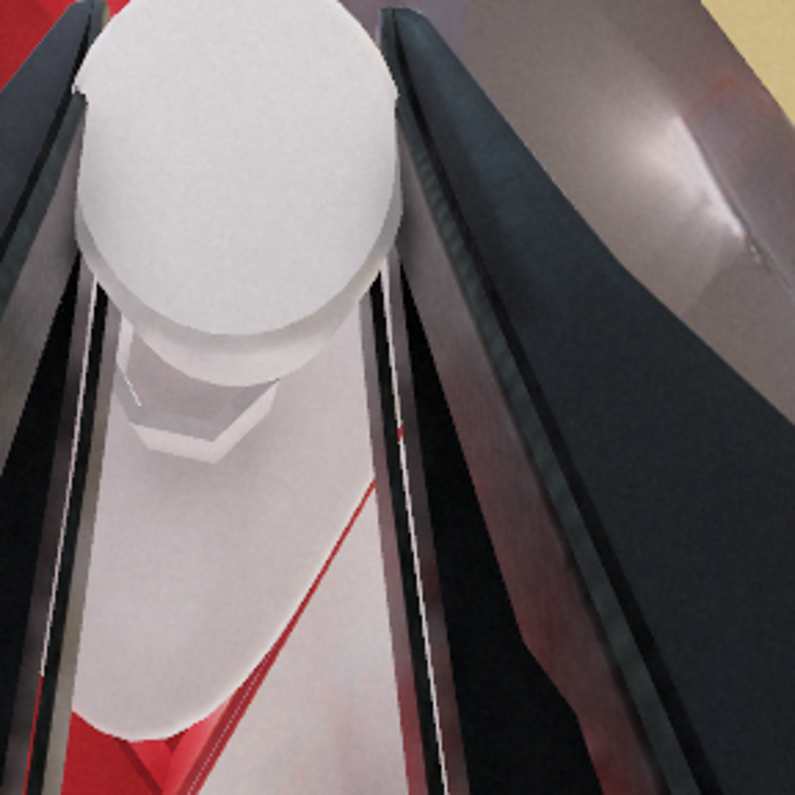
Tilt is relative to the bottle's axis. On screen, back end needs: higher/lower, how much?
Higher, 4°

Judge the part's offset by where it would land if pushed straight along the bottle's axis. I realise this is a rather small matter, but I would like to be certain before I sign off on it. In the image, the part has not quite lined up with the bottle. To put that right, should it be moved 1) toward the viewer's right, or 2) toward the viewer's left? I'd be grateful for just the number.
2

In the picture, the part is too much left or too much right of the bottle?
Too much right

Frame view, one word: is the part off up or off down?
up

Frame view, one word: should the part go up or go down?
down
